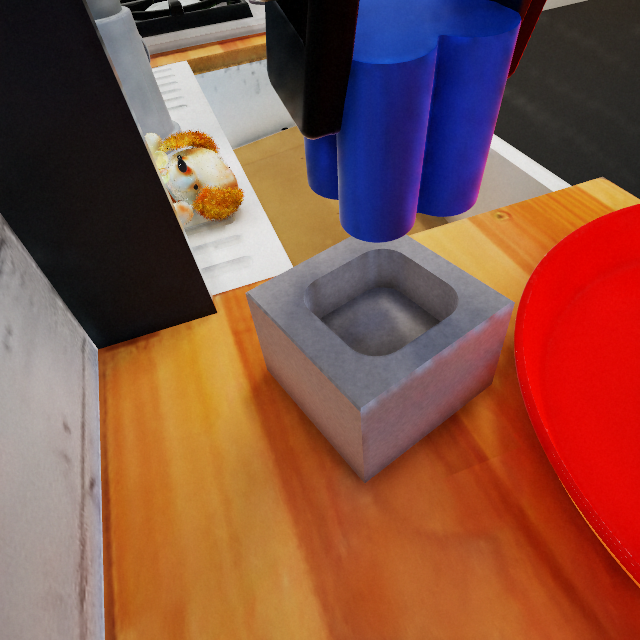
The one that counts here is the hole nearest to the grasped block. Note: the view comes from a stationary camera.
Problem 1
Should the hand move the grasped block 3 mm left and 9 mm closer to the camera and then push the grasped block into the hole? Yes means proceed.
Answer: No. Tilt the grasped block's back end 3 degrees left and 5 degrees farther from the camera, pivoting on its lower end. Turn it 10 degrees counterclockwise, as seen from its back end. Then make that move, and guide it straight in.
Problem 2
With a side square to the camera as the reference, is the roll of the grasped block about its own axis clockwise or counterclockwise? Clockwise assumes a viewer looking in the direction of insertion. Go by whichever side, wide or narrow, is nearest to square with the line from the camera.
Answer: counterclockwise
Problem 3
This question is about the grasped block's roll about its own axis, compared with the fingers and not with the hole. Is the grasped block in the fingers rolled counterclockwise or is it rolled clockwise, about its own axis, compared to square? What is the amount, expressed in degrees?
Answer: 0 degrees
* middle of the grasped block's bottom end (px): (389, 186)
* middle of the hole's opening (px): (379, 296)
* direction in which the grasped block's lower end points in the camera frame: [0.06, 0.62, 0.78]
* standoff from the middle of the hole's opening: 30 mm
